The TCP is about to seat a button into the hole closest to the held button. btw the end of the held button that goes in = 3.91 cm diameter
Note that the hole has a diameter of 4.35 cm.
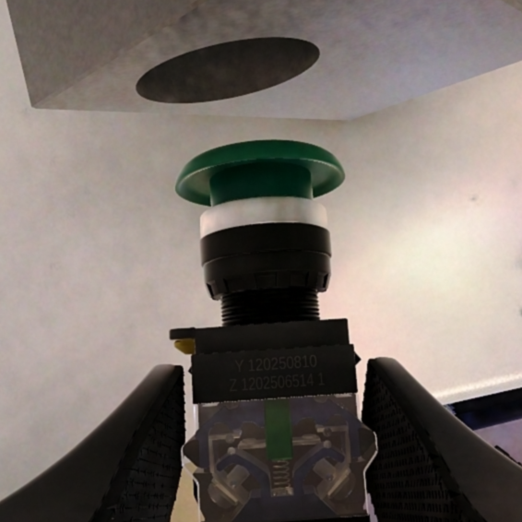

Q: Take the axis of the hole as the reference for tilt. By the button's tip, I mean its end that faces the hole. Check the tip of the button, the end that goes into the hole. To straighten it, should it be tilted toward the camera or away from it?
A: Toward the camera

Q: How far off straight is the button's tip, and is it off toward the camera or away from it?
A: 12°, away from the camera

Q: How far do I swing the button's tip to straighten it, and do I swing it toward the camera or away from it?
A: 12°, toward the camera

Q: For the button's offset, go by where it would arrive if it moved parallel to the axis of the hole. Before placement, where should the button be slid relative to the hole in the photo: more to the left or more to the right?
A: It should be slid more to the left.

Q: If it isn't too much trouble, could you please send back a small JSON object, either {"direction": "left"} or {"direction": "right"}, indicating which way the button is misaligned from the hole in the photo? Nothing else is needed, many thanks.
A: {"direction": "right"}

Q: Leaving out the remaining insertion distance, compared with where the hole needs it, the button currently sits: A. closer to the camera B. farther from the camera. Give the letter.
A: A

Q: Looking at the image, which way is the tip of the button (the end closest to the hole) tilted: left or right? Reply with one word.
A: right

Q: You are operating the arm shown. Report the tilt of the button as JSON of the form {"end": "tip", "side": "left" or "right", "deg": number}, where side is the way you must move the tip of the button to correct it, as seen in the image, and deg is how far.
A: {"end": "tip", "side": "left", "deg": 8}
